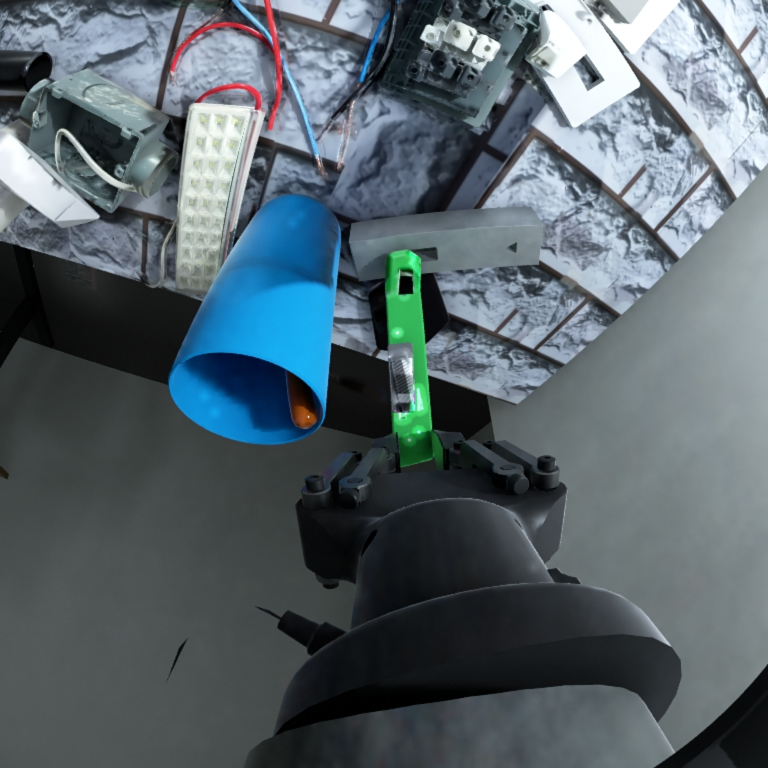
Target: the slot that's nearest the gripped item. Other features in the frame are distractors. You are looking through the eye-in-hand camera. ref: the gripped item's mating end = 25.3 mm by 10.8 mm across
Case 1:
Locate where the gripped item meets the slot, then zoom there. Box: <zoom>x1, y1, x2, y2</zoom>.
<zoom>320, 200, 480, 360</zoom>
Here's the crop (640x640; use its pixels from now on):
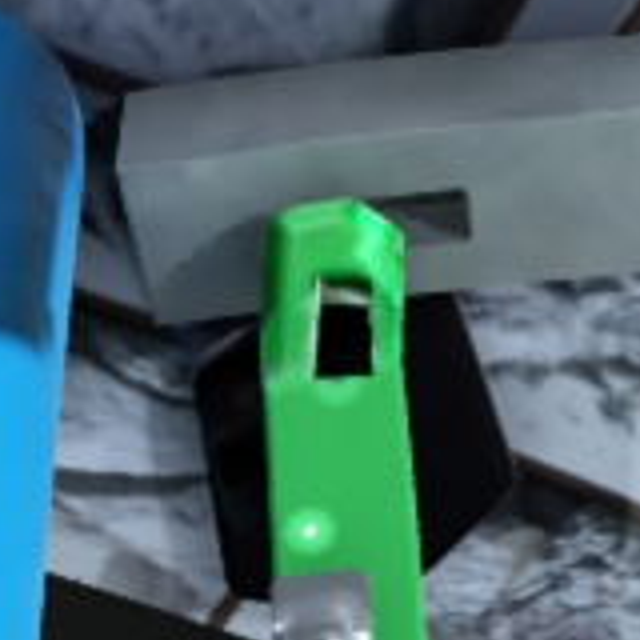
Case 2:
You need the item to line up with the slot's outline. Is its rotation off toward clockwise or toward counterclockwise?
It's off toward clockwise.
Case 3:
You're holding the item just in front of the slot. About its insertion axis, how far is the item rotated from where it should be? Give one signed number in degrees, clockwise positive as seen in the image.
+6°
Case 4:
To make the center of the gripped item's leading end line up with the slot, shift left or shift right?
Right
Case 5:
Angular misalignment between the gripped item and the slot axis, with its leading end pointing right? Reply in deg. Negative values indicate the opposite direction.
+2
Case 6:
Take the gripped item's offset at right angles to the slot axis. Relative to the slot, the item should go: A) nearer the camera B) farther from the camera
B
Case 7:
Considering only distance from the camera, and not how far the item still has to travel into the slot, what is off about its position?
It is too close to the camera
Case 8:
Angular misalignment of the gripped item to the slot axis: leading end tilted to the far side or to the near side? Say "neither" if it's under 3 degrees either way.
Near side
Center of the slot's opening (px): [399, 222]
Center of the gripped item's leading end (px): [328, 211]
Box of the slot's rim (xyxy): [323, 187, 472, 256]
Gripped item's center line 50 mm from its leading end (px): [340, 458]
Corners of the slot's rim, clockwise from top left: [323, 203], [468, 187], [472, 240], [332, 256]
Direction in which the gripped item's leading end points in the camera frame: [-0.02, -0.97, 0.24]
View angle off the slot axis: 34 degrees
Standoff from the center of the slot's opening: 2.6 mm
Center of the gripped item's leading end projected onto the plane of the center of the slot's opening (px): [327, 203]
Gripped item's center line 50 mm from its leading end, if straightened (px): [339, 382]
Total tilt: 23 degrees
